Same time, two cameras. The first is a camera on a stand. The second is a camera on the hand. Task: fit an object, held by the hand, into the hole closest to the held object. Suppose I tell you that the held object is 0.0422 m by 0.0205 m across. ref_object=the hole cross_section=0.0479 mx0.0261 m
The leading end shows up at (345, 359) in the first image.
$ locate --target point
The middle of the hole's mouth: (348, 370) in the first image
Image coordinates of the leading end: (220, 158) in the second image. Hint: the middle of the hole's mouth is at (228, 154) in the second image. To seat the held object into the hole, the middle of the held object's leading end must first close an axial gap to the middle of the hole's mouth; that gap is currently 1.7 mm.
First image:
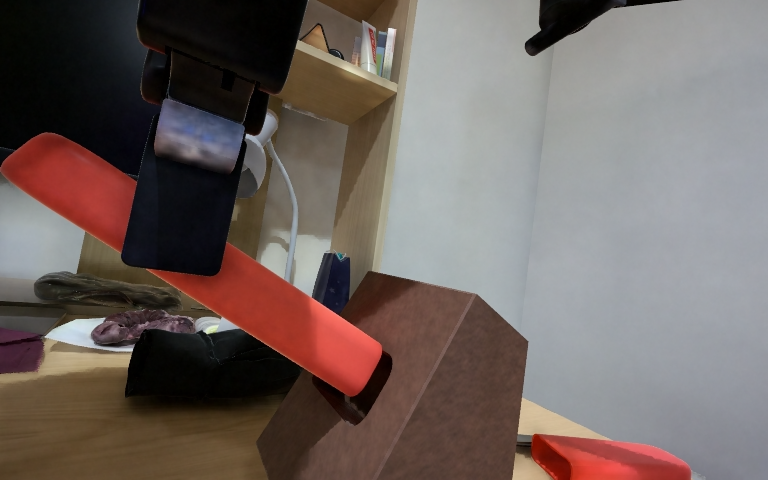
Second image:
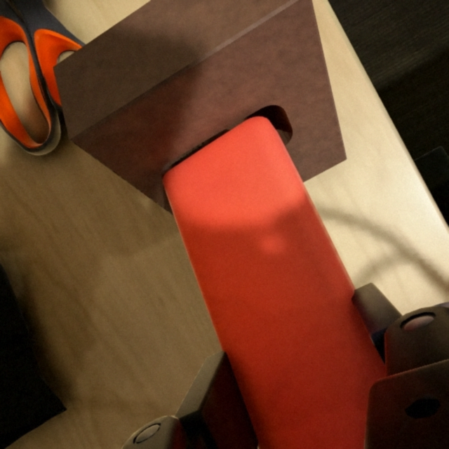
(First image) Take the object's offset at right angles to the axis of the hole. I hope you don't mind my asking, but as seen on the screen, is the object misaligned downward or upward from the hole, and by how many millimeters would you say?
Upward, 2.9 mm

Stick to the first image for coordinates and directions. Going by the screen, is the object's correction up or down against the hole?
The correction is down on the screen.

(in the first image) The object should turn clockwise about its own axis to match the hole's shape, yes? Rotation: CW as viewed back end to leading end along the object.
Yes

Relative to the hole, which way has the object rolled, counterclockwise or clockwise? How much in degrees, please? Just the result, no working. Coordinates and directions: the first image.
5.8° counterclockwise

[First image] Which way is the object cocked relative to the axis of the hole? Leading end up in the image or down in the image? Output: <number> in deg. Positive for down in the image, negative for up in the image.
+0.5

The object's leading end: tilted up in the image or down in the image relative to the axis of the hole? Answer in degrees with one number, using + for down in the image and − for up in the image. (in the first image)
+0.5

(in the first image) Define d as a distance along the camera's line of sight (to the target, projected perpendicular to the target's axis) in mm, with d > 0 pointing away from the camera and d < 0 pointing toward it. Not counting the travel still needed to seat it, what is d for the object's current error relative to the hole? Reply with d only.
2.6

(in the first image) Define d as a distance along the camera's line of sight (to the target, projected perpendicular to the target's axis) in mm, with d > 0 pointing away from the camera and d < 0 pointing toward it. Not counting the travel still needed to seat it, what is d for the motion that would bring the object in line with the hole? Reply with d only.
-2.6

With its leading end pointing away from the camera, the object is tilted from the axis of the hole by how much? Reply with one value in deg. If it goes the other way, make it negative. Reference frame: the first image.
-0.8

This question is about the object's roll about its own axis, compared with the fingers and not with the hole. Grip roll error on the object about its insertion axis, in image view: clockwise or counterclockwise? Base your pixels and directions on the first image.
counterclockwise

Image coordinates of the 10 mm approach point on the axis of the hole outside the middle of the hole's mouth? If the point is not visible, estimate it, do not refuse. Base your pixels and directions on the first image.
(328, 358)

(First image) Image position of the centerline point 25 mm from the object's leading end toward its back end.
(294, 326)

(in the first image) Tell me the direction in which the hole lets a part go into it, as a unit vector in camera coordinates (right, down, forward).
[0.69, 0.60, 0.41]

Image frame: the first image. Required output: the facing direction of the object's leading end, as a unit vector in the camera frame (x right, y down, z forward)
[0.69, 0.60, 0.40]

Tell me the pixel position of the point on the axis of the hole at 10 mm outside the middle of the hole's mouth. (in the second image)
(238, 176)

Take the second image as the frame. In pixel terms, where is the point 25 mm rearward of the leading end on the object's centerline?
(245, 217)

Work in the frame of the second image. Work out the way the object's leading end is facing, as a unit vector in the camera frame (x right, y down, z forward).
[-0.32, -0.83, 0.46]

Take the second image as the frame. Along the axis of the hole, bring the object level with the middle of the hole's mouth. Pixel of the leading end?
(218, 155)

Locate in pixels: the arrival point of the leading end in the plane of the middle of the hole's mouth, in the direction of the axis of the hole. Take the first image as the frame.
(349, 361)
